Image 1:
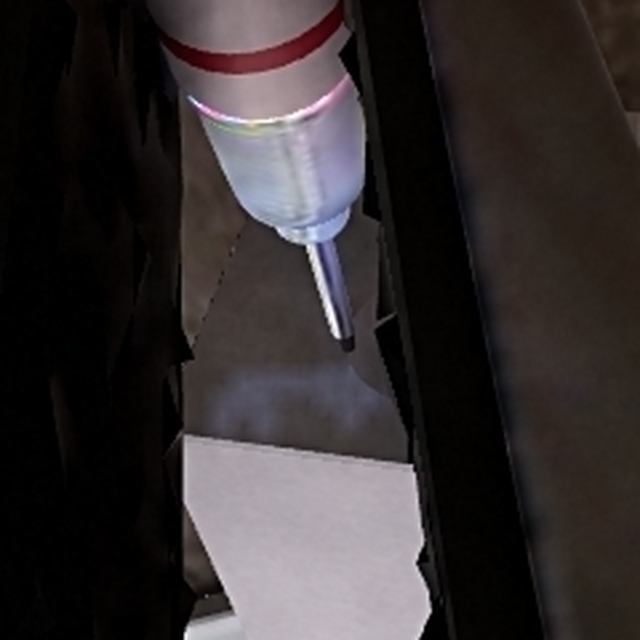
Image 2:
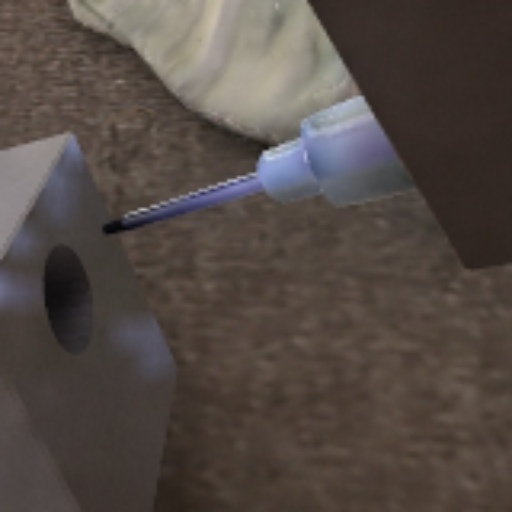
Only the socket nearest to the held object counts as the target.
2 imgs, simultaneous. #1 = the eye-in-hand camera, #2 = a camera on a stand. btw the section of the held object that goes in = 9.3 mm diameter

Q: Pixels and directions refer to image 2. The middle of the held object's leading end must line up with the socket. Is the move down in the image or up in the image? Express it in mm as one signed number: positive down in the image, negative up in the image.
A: 7
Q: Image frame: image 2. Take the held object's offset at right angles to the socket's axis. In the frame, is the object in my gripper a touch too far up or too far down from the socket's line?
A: up
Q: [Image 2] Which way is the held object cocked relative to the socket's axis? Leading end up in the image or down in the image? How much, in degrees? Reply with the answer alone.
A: Down, 6°
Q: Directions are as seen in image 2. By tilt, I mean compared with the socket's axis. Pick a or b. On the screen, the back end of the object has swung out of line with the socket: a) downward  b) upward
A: b
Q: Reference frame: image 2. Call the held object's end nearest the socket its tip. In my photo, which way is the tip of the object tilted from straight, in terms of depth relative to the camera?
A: Away from the camera
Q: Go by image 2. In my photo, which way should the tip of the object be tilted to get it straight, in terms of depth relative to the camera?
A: Toward the camera
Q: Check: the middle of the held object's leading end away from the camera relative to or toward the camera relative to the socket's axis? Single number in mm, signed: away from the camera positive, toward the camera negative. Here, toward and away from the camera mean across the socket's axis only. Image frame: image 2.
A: 0
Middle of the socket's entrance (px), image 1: (419, 336)
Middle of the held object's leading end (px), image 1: (348, 347)
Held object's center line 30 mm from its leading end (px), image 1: (285, 114)
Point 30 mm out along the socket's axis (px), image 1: (370, 66)
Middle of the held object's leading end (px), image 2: (102, 230)
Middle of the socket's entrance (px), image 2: (69, 298)
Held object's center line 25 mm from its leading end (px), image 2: (331, 159)
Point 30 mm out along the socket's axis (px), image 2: (359, 259)
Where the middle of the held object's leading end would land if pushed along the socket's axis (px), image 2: (60, 238)
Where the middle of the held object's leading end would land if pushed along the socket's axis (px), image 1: (358, 388)
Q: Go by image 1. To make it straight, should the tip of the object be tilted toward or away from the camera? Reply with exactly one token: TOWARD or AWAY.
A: TOWARD
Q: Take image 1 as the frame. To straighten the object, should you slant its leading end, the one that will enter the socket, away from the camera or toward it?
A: toward
